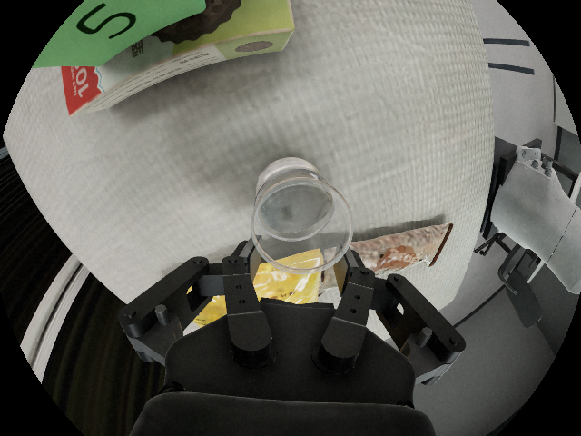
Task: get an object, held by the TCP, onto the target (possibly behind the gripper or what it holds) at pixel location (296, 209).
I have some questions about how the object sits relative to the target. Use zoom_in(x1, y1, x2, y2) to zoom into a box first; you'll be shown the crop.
zoom_in(220, 130, 390, 300)
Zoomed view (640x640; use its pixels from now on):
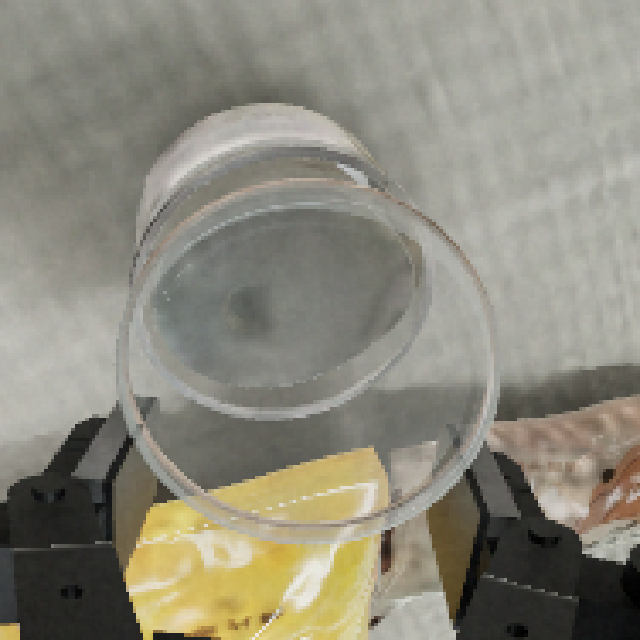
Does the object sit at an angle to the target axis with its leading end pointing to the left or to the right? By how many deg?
right, 8°
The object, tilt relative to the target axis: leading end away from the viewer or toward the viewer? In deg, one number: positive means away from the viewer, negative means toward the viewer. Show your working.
Leading end at (308, 368)
10 mm back along its center line: (307, 395)
If it were straight, that would be at (320, 406)
The difference has a component of 12.6 px toward the viewer
At about 5.02 px/mm, that's 12.6 / 5.02 = 2.5 mm
Its rear end leans asin(2.5 / 10) = 14° that way, so its leading end points away from the viewer
So: 14
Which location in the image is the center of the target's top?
(287, 298)
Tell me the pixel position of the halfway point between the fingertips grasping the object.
(296, 462)
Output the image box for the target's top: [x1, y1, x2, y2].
[129, 147, 435, 421]
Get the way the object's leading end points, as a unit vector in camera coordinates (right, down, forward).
[0.07, -0.36, 0.93]
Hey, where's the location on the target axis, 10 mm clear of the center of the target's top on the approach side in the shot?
(296, 326)
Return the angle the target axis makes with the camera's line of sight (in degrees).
32°
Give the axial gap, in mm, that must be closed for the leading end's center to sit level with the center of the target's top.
21.8 mm
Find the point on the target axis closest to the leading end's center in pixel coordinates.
(309, 364)
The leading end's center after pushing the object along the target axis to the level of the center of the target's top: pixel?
(286, 302)
